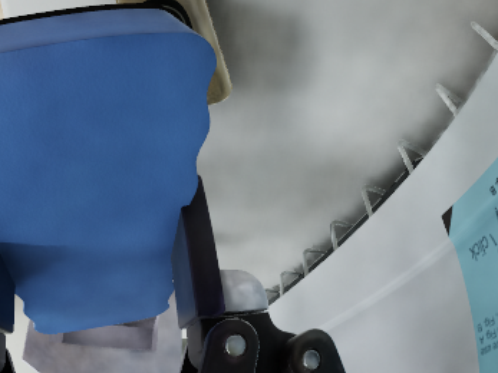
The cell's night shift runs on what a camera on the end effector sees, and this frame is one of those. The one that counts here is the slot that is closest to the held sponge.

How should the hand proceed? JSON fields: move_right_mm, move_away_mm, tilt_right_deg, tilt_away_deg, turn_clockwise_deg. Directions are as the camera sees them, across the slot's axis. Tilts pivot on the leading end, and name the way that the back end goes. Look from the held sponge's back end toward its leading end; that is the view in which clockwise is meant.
{"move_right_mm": 0.2, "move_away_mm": 0.1, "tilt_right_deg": -1, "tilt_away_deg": -7, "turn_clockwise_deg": 16}

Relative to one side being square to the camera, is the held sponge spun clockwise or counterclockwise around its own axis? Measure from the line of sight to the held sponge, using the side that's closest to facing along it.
Counterclockwise

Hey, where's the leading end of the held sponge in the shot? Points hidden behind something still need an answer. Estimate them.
[100, 303]

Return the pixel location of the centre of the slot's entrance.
[104, 325]

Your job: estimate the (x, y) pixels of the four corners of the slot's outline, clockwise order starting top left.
[55, 301], [159, 308], [157, 350], [48, 341]

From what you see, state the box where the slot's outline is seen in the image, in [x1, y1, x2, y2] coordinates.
[48, 301, 159, 350]

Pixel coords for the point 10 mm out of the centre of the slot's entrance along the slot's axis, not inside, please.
[103, 319]

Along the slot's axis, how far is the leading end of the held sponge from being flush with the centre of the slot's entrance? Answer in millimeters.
Can't tell exactly at this size: about 21 to 39 mm. A closer look would settle it.

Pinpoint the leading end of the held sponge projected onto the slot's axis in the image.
[100, 303]

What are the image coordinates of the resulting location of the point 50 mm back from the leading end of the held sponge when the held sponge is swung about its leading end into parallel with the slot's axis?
[89, 240]

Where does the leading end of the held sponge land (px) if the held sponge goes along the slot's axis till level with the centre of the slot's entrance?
[103, 326]

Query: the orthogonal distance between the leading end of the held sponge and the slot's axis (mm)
0.3 mm
